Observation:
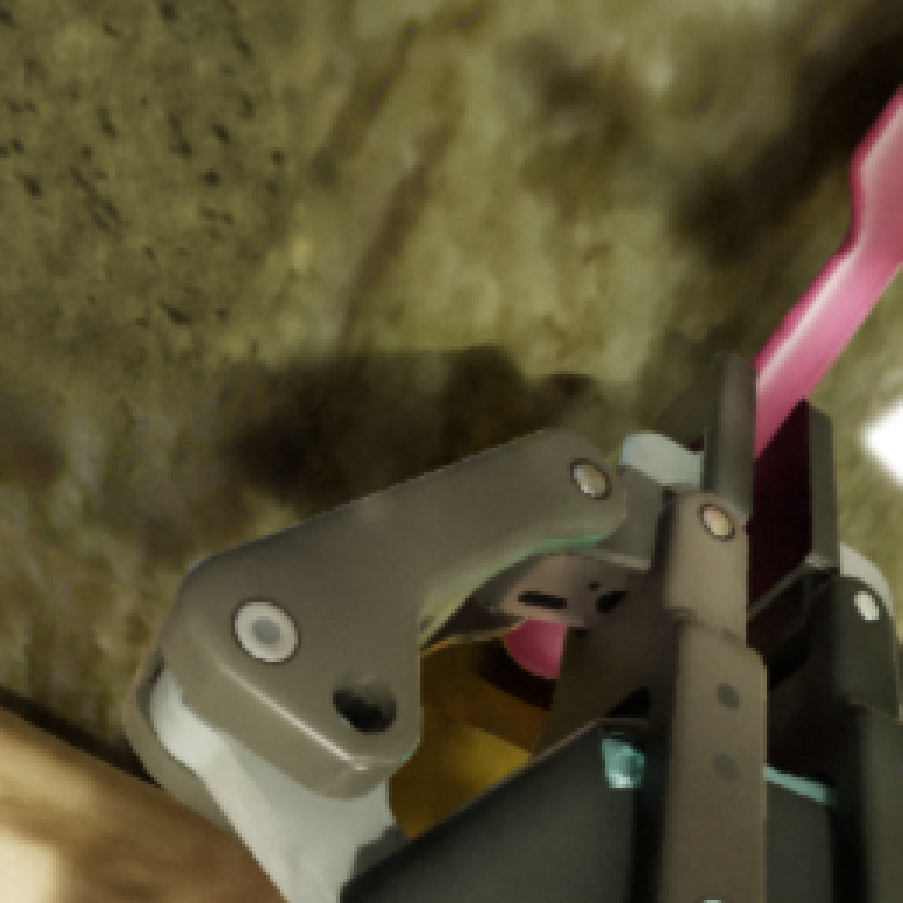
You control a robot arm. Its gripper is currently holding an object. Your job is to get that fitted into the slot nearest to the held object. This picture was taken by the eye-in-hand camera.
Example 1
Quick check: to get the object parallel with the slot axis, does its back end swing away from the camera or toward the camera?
Toward
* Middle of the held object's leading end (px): (527, 669)
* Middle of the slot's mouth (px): (519, 677)
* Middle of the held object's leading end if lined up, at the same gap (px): (525, 669)
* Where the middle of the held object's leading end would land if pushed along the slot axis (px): (520, 677)
